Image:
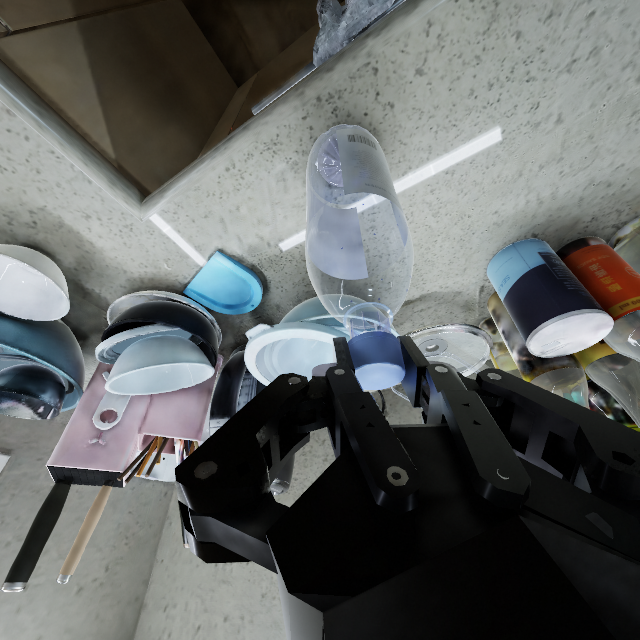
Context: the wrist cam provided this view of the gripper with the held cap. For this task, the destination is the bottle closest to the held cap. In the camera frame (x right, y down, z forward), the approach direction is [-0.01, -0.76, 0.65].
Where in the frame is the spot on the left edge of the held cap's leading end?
(344, 351)

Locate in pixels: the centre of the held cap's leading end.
(372, 347)

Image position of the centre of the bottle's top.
(371, 342)

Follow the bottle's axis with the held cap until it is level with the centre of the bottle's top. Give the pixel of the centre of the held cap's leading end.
(370, 337)

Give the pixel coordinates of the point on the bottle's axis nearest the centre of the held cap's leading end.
(372, 353)

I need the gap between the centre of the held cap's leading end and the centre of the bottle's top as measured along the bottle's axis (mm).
7.2 mm

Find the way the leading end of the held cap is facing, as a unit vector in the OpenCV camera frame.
[-0.02, -0.77, 0.64]

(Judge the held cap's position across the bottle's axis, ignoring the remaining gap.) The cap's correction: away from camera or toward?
Away from the camera.

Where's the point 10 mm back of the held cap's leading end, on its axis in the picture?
(374, 363)
